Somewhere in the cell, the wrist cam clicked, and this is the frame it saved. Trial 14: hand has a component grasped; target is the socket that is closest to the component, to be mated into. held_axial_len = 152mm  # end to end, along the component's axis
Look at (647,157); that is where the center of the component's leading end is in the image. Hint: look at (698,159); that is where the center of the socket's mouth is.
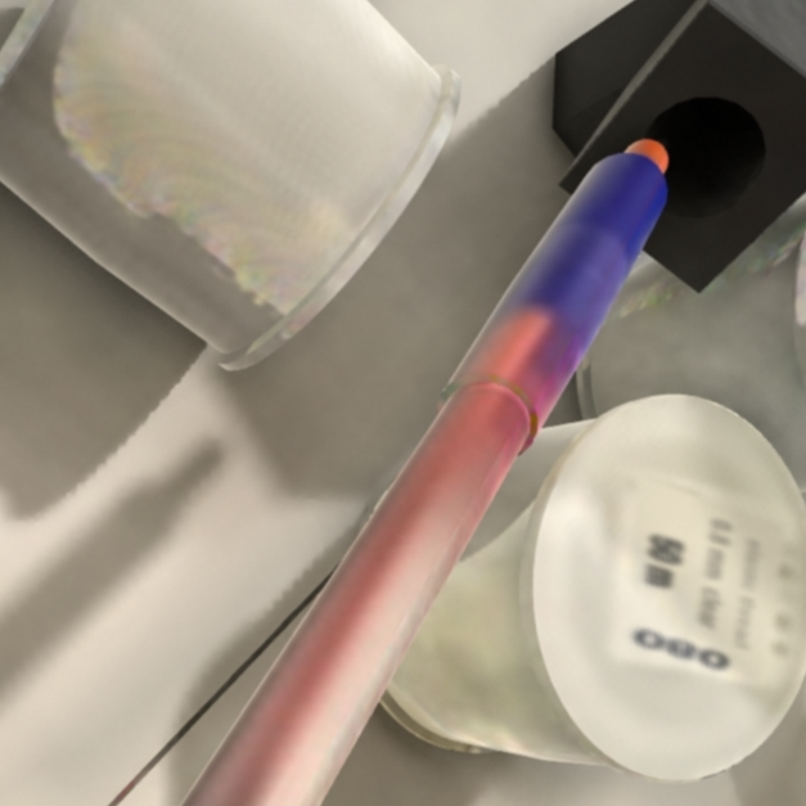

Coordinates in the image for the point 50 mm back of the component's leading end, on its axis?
(529,351)
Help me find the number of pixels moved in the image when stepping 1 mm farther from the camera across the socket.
8.2
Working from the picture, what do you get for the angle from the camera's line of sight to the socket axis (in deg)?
23°
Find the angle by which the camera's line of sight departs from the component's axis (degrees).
23°
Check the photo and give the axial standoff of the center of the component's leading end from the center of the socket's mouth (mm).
9 mm
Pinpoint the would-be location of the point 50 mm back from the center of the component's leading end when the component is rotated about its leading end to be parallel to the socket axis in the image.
(525,354)
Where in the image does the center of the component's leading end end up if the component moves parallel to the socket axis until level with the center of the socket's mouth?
(664,129)
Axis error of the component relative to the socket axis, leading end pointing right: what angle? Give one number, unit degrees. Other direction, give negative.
0
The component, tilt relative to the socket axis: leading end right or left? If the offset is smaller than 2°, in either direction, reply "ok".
ok
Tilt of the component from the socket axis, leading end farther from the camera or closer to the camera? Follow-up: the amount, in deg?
Farther, 1°
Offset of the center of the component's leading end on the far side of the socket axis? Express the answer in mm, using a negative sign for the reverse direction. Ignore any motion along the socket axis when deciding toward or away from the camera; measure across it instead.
-2
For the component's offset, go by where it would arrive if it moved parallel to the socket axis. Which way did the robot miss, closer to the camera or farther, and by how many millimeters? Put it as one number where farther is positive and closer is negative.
-2 mm
